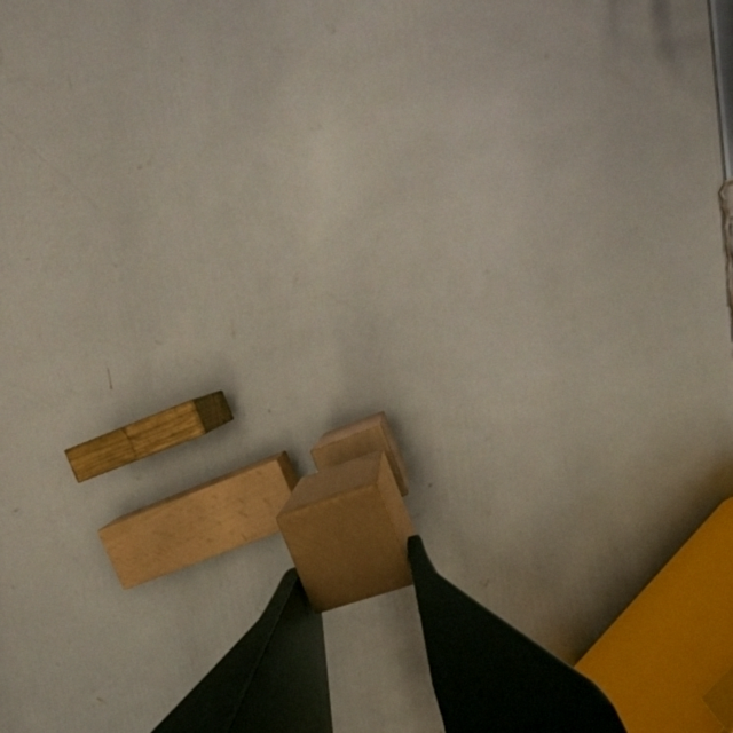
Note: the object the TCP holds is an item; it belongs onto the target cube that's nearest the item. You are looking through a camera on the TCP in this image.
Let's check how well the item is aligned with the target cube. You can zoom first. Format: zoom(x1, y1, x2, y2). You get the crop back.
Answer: zoom(250, 380, 450, 580)
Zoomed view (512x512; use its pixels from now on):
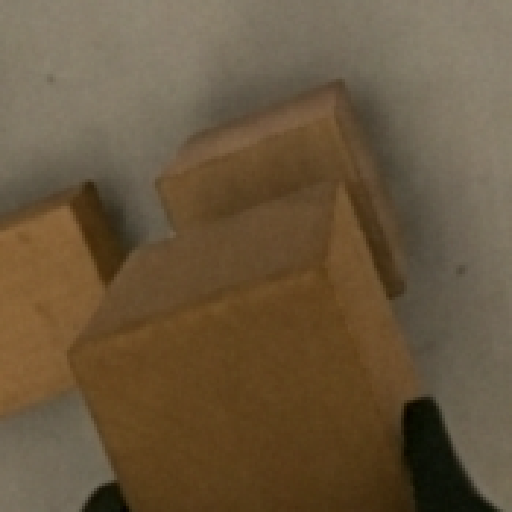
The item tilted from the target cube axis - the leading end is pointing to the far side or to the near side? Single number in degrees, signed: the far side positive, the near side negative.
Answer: -2
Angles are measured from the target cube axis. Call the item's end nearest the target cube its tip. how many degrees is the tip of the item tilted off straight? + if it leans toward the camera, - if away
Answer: +2°
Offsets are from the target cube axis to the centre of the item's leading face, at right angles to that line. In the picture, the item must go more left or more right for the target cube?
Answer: More left
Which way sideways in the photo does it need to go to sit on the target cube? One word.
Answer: left
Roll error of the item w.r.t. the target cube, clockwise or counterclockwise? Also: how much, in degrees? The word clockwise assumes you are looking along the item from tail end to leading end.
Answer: Clockwise, 1 degree
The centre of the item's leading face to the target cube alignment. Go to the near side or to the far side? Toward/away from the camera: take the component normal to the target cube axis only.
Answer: Near side
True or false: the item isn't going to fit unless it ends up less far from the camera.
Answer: True
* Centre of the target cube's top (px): [278, 238]
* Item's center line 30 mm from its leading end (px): [243, 438]
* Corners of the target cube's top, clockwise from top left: [149, 181], [334, 110], [409, 296], [224, 363]
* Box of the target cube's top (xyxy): [149, 110, 409, 363]
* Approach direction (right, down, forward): [0.08, -0.08, 0.99]
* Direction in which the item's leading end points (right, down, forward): [0.09, -0.11, 0.99]
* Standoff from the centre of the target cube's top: 23.2 mm
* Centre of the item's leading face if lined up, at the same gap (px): [260, 295]
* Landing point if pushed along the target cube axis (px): [291, 258]
